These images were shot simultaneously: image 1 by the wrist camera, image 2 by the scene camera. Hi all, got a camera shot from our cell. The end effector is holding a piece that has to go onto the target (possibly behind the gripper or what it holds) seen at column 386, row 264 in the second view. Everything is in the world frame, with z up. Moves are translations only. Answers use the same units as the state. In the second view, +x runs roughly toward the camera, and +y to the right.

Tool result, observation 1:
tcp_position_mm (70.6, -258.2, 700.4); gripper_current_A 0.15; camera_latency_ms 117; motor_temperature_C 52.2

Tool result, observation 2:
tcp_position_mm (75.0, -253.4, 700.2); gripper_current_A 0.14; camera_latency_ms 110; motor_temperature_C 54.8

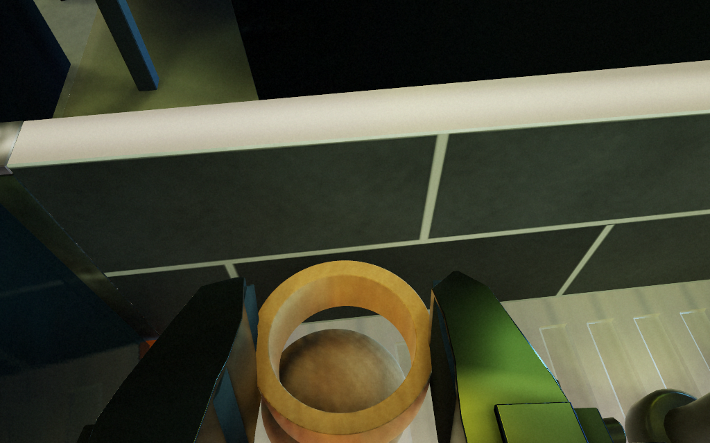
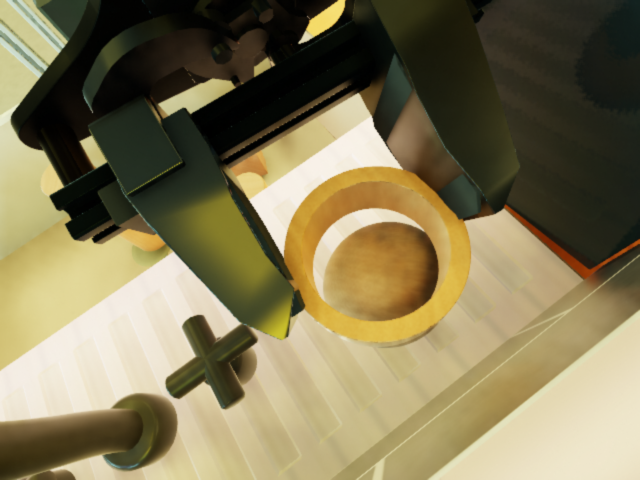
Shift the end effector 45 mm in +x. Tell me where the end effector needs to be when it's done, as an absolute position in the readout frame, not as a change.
(120.0, -253.4, 700.2)
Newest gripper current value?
0.14 A
